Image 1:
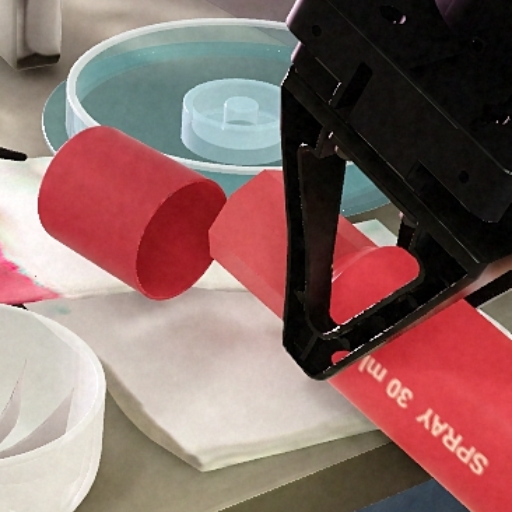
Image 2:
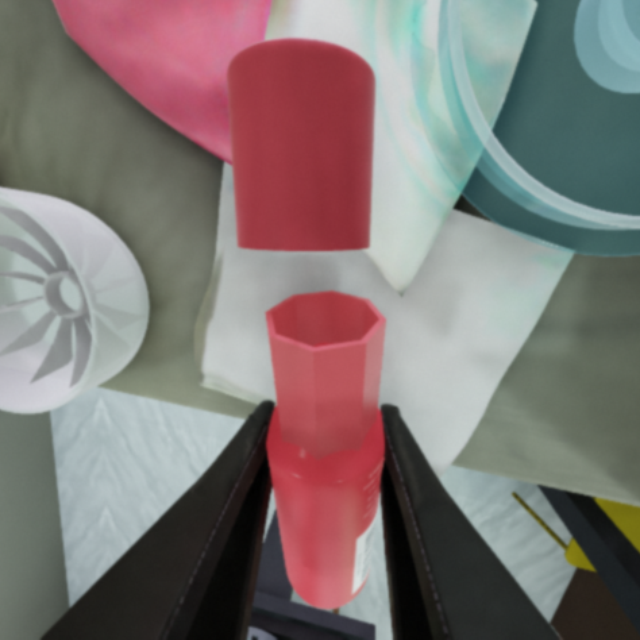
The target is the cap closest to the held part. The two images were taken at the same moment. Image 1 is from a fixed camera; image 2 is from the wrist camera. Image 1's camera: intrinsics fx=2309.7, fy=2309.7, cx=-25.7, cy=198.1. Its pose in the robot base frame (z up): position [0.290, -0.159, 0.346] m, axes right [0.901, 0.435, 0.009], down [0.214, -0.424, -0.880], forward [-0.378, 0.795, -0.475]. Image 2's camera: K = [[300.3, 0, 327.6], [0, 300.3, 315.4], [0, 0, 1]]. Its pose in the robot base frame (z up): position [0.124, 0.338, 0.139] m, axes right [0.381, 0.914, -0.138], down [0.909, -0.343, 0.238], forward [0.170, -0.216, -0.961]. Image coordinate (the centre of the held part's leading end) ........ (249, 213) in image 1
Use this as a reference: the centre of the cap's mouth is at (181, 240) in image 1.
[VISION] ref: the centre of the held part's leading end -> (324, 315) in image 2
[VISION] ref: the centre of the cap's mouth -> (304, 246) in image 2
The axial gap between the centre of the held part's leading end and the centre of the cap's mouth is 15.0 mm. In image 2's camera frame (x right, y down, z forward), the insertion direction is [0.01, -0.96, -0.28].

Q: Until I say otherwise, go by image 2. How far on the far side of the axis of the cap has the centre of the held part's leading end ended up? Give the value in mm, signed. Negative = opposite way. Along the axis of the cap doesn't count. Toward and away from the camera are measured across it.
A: -13.5
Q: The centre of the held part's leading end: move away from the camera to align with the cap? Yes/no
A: yes
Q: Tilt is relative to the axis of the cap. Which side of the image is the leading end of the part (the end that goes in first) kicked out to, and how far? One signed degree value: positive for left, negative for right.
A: 1.5°
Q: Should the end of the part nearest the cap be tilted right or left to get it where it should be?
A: right
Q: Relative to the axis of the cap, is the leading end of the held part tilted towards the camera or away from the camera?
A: towards
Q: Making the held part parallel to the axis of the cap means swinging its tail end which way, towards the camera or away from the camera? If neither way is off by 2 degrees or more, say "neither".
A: towards
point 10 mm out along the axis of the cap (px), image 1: (210, 256)
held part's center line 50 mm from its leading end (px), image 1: (393, 338)
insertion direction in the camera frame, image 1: [-0.65, -0.40, 0.64]
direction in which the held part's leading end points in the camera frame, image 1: [-0.62, -0.59, 0.52]
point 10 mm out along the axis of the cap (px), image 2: (305, 284)
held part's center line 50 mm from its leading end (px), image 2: (326, 454)
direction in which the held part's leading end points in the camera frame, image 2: [-0.01, -0.87, -0.49]
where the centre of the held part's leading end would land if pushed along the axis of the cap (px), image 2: (324, 250)
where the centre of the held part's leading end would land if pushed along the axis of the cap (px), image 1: (205, 189)
